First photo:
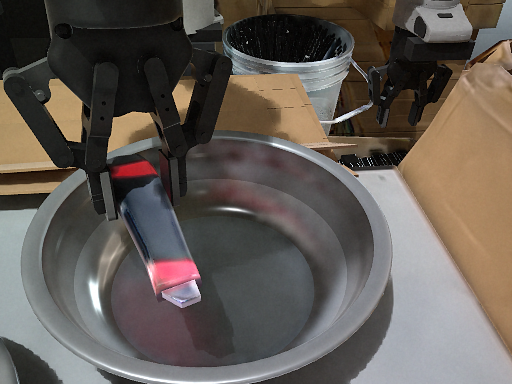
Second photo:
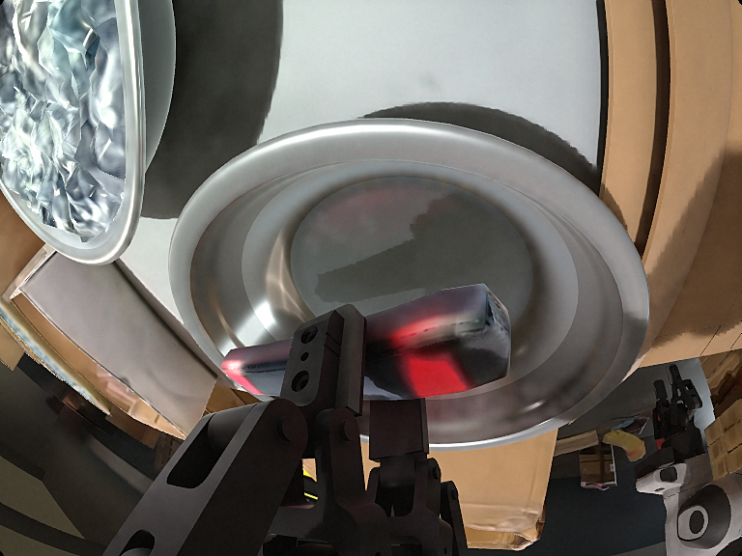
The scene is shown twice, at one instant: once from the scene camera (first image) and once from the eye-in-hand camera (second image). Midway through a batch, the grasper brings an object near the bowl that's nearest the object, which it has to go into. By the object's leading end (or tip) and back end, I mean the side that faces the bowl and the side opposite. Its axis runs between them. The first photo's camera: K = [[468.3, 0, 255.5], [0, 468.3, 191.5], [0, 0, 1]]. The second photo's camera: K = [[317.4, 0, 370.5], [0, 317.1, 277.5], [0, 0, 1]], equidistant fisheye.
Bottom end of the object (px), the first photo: [152, 224]
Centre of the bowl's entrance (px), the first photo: [212, 218]
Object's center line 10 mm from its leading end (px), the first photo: [150, 213]
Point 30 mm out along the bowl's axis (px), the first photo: [210, 186]
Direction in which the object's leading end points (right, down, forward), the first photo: [-0.02, 0.78, 0.63]
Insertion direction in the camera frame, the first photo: [-0.03, 0.79, 0.61]
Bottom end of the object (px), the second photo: [346, 348]
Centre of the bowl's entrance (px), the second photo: [392, 382]
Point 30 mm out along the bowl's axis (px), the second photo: [381, 435]
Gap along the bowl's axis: 8 mm
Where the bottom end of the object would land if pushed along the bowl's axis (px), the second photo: [350, 334]
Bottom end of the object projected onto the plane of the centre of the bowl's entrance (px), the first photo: [153, 232]
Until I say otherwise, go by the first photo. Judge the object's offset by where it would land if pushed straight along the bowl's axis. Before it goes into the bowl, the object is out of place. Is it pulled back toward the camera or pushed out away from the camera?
Pulled back
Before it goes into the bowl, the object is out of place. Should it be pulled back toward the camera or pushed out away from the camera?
Pushed out
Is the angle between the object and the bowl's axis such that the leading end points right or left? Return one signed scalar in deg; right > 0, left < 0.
1
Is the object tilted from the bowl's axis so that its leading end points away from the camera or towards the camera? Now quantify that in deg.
1° away
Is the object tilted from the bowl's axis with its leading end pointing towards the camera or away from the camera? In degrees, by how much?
1° away
